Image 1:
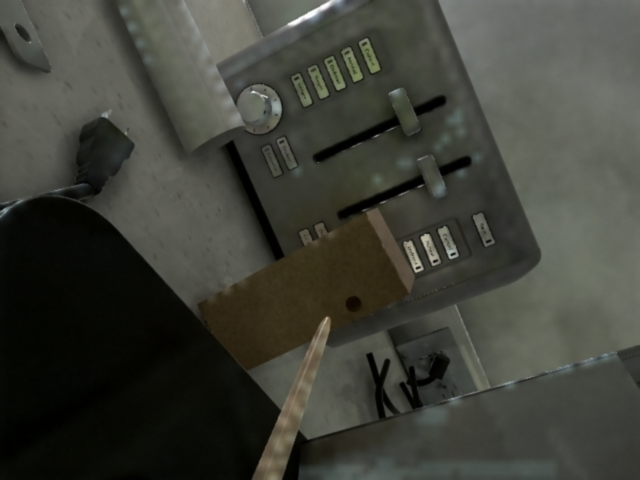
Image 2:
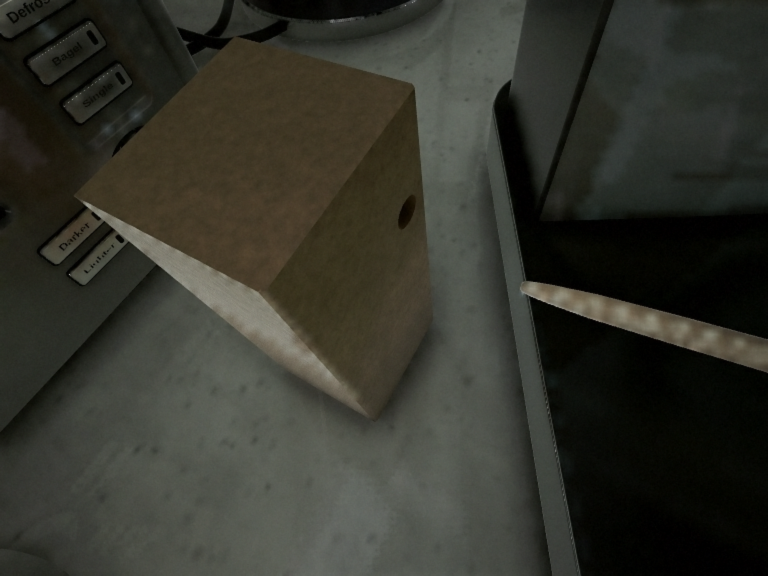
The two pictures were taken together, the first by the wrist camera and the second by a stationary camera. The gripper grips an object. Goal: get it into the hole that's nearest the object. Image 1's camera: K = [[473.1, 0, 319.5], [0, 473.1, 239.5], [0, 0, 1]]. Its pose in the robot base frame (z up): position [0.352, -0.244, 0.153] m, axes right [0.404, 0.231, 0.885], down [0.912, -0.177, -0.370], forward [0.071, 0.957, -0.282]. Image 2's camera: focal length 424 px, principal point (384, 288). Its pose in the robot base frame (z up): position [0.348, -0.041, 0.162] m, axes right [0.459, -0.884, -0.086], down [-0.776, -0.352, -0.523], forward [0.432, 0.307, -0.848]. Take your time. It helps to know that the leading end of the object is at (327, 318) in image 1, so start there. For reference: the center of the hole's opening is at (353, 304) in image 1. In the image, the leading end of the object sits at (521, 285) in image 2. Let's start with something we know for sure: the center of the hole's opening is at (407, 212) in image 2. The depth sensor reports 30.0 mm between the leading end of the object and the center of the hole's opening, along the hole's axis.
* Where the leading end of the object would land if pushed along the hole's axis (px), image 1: (341, 302)
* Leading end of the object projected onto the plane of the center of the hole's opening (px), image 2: (401, 237)
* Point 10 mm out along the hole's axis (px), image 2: (445, 227)
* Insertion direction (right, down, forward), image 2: [-0.86, -0.39, 0.33]
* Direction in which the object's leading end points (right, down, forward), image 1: [0.13, -0.15, 0.98]
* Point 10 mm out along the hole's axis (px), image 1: (349, 309)
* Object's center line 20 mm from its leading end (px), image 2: (620, 314)
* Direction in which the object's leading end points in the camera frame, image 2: [-0.88, -0.29, 0.38]
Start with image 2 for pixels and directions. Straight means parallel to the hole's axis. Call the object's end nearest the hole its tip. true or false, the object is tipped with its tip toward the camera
false
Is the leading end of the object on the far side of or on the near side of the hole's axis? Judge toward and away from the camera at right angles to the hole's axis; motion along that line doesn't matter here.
Far side
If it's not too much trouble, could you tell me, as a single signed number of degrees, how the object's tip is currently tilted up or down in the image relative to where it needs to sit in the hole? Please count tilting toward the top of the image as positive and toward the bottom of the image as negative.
-7°
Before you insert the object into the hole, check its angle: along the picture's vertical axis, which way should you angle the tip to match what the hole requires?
Up
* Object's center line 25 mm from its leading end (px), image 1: (320, 337)
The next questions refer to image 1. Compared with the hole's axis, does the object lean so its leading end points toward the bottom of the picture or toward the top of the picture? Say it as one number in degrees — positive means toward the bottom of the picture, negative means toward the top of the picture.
-1
